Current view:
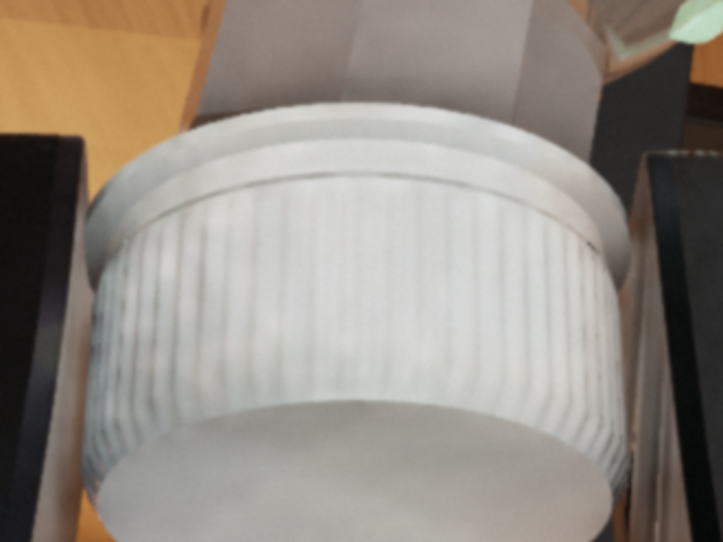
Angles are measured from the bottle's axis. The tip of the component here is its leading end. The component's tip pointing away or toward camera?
away
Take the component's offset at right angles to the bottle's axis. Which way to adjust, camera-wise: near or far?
Far.
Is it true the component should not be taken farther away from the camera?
No
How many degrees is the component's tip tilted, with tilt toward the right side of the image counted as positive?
-10°
